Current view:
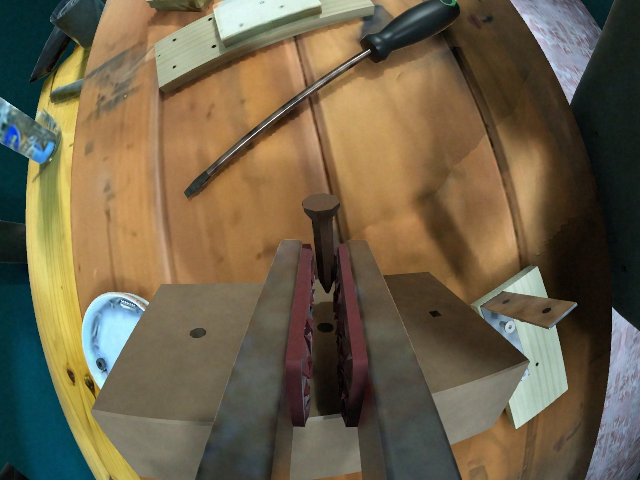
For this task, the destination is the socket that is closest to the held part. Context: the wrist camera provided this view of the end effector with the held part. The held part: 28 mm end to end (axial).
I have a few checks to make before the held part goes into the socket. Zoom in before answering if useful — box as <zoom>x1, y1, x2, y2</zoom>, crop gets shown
<zoom>230, 130, 440, 340</zoom>
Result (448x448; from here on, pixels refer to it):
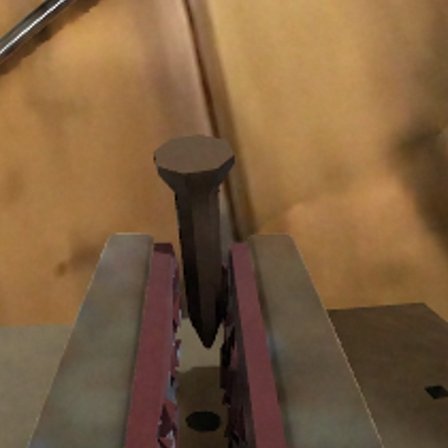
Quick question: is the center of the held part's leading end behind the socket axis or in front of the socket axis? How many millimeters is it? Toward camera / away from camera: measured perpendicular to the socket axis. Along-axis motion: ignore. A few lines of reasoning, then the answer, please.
Leading end at [208, 346], socket at [204, 421]
Gap along the axis ≈ 11.8 mm
Pushed straight in, it lands at [204, 421]
Its miss has a component of 0.1 px toward the viewer
Scale that way ≈ 4.22 px/mm
Offset = 0.1 / 4.22 = 0.0 mm
Answer: 0.0 mm
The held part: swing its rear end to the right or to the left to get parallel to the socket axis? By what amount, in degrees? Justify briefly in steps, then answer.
Leading end at [208, 346]
20 mm back along its center line: [198, 216]
If it were straight, that would be at [215, 194]
The difference has a component of 15.7 px to the left
At about 8.95 px/mm, that's 15.7 / 8.95 = 1.8 mm
Its rear end leans asin(1.8 / 20) = 5° that way, so its leading end points to the right
Answer: 5° right
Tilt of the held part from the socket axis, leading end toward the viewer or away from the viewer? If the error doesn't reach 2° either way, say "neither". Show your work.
If it were straight, the held part would be seen about 61° from end-on
It's seen about 44° from end-on
Its rear end leans 61 - 44 = 17° toward the viewer, so its leading end points away from the viewer
Answer: Away
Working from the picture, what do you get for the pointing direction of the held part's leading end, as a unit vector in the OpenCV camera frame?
[0.07, 0.81, 0.58]
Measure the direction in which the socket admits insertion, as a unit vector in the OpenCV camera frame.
[-0.03, 0.95, 0.32]
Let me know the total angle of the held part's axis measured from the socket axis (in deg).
18
